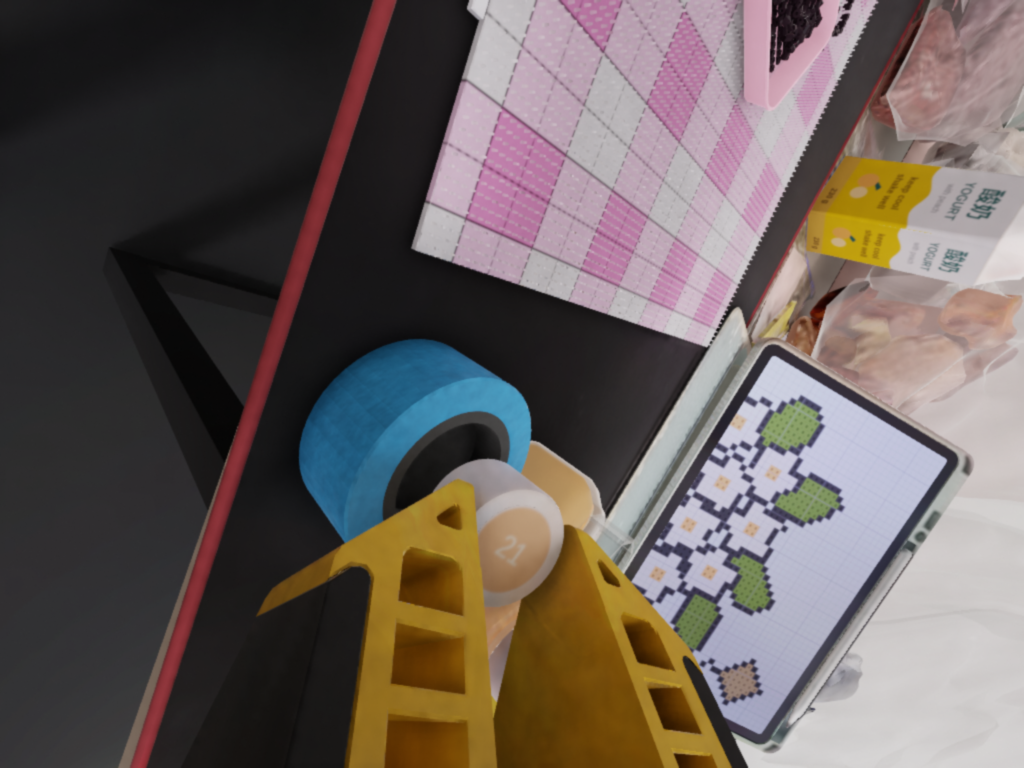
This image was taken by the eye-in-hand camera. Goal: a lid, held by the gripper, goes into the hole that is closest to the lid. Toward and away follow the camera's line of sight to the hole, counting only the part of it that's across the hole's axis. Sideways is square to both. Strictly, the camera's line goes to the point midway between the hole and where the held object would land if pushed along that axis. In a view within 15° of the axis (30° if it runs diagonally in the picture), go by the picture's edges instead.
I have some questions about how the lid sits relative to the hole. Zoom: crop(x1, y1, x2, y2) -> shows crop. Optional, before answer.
crop(390, 330, 620, 560)
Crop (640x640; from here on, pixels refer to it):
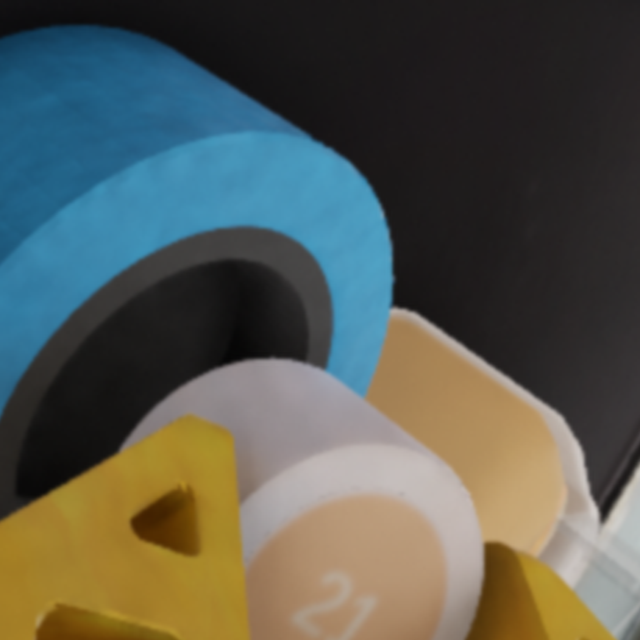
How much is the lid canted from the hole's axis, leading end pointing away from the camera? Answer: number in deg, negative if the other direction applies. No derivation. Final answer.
22
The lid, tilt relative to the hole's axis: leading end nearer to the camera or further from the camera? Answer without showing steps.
Further
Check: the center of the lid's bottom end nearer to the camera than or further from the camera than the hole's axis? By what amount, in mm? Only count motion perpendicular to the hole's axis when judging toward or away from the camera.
Further, 2.6 mm
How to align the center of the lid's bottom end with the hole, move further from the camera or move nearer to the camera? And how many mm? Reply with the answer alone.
Nearer, 2.6 mm
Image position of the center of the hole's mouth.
[174, 416]
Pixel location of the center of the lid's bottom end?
[243, 505]
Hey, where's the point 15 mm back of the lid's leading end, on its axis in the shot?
[317, 588]
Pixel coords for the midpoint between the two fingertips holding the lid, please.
[328, 501]
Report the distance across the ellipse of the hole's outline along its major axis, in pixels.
367 px
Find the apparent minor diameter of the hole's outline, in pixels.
213 px
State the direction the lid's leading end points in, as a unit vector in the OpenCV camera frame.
[-0.47, -0.20, 0.86]
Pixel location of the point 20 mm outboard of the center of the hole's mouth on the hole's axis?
[312, 545]
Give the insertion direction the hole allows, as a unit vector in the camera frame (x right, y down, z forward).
[-0.67, -0.42, 0.61]
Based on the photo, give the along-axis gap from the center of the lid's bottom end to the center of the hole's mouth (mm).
10.6 mm
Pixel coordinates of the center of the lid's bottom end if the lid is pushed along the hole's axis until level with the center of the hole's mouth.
[174, 439]
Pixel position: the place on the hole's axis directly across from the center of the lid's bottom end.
[244, 481]
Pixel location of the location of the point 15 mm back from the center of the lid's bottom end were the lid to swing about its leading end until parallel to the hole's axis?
[354, 611]
